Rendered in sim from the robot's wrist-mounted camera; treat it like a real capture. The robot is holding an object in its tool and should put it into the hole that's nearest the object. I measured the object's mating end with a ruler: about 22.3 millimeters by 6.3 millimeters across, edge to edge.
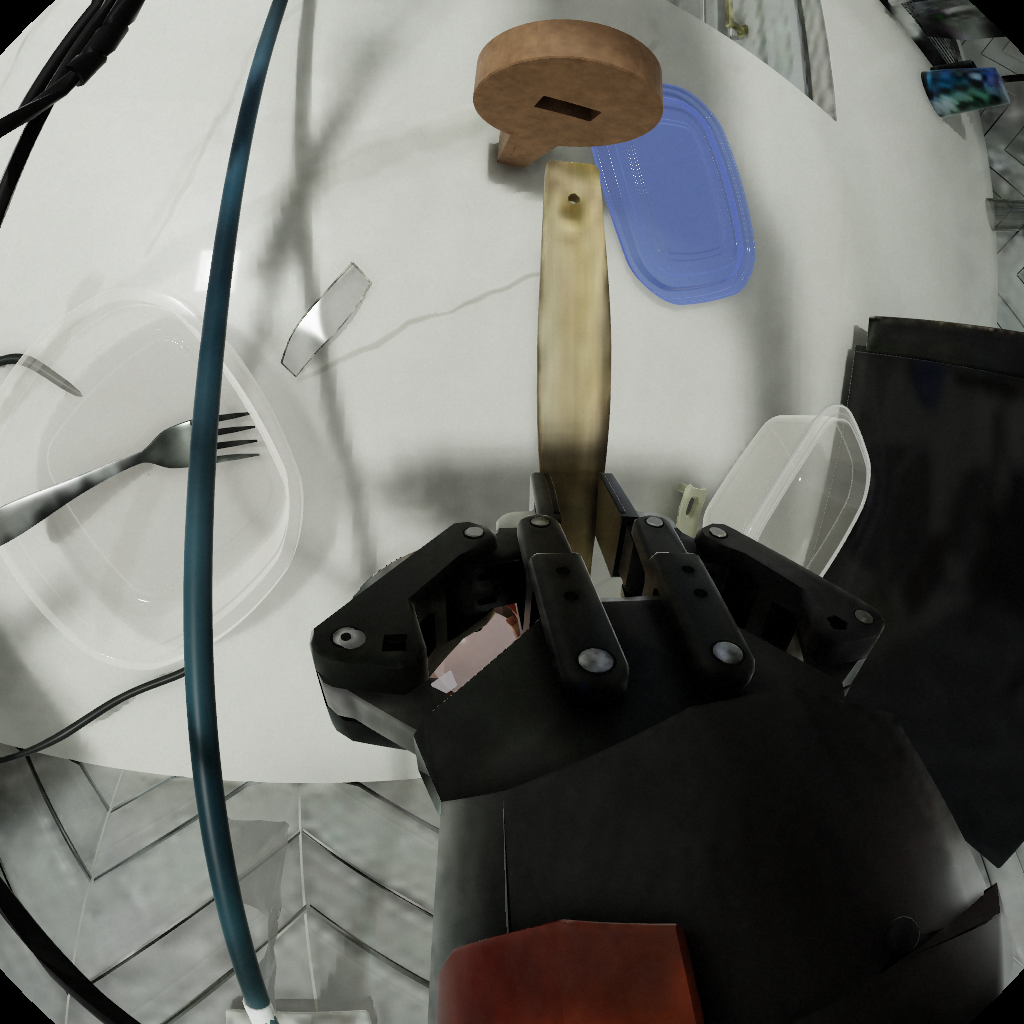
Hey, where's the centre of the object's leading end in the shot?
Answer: [572, 165]
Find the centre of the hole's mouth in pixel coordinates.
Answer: [567, 108]
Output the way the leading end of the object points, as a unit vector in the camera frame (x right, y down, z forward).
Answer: [0.06, -0.99, -0.11]
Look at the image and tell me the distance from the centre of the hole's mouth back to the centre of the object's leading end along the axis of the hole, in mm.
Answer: 30.2
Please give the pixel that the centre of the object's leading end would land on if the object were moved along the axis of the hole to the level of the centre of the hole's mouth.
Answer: [574, 107]
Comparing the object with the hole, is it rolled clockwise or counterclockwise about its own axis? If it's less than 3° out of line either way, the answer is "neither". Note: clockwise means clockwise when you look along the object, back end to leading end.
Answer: Counterclockwise
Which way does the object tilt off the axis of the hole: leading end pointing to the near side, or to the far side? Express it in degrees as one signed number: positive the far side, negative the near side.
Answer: +11
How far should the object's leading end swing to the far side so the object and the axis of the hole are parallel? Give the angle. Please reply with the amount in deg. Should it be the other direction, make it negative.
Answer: -11
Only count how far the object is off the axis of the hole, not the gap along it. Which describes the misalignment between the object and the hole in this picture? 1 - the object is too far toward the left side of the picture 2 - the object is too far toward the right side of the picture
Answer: 2
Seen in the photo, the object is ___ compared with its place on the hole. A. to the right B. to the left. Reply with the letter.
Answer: A
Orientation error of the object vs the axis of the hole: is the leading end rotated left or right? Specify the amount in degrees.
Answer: 1° left
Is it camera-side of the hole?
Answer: Yes.
